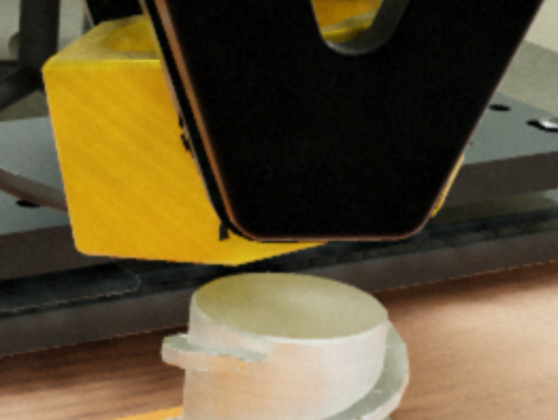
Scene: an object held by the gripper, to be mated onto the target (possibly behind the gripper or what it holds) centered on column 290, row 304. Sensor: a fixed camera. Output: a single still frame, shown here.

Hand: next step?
Tilt the object's upper end 14 deg right and 4 deg toward the camera, pivoting on its lower end. Shift the object 6.5 mm toward the camera. Then slide it straight on.
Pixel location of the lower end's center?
[276, 209]
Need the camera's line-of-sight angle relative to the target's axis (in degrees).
70
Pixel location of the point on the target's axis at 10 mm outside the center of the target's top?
[300, 185]
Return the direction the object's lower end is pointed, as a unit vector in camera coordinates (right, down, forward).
[0.15, 0.95, 0.26]
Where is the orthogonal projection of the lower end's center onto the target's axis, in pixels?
[296, 235]
